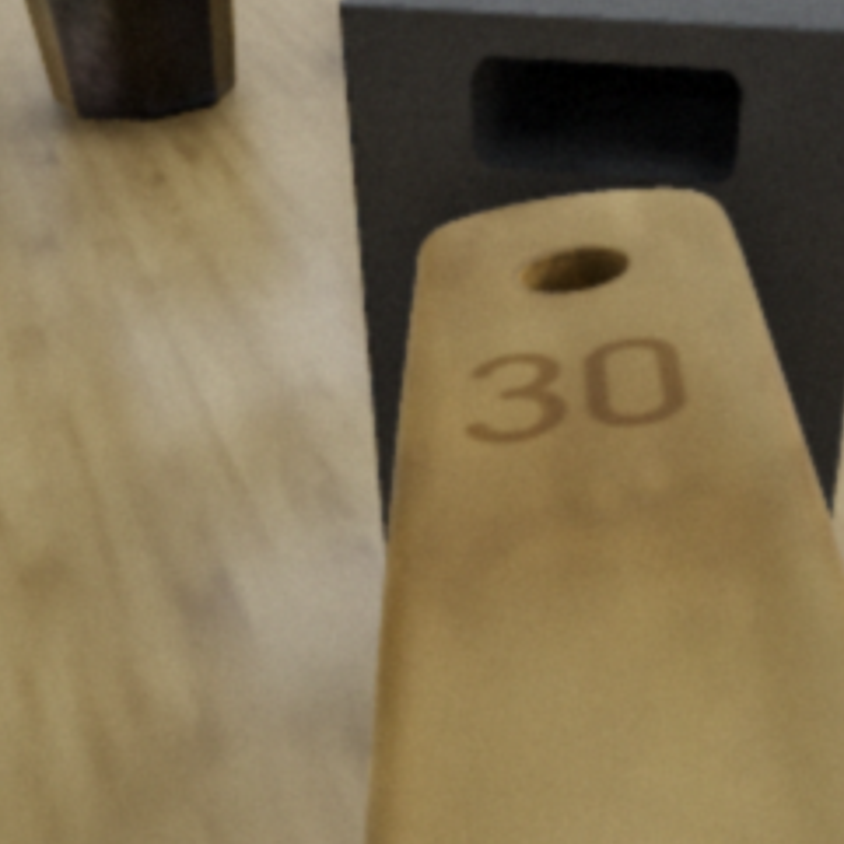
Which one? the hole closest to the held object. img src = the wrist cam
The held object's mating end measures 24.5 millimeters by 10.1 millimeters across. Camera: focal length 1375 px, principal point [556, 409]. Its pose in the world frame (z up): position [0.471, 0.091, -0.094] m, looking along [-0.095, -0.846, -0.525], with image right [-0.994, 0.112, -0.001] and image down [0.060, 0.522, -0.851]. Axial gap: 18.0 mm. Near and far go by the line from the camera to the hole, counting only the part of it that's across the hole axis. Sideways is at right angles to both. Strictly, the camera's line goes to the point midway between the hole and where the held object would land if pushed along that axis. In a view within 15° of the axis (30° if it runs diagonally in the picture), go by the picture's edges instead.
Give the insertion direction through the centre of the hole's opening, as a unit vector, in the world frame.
[-0.30, -0.95, 0.00]
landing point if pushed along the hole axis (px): [606, 161]
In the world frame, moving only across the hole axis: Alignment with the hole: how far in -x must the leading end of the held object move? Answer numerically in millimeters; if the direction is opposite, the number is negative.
0
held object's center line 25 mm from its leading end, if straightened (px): [507, 389]
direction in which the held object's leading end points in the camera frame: [-0.03, -0.50, 0.86]
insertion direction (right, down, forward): [0.19, -0.52, 0.84]
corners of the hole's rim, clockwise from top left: [469, 54], [743, 71], [734, 184], [473, 165]
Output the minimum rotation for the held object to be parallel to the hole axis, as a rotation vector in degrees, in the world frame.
[-1, 0, -13]
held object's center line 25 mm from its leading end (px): [588, 384]
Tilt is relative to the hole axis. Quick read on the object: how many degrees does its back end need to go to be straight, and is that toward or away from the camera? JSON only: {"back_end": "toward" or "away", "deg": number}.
{"back_end": "away", "deg": 6}
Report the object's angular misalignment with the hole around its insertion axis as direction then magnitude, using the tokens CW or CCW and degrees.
CCW 8
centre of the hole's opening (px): [602, 120]
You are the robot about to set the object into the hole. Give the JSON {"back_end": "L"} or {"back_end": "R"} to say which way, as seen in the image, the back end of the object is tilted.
{"back_end": "R"}
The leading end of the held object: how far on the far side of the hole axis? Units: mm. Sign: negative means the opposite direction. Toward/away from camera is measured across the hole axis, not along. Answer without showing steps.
4
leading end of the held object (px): [572, 239]
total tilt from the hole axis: 13 deg
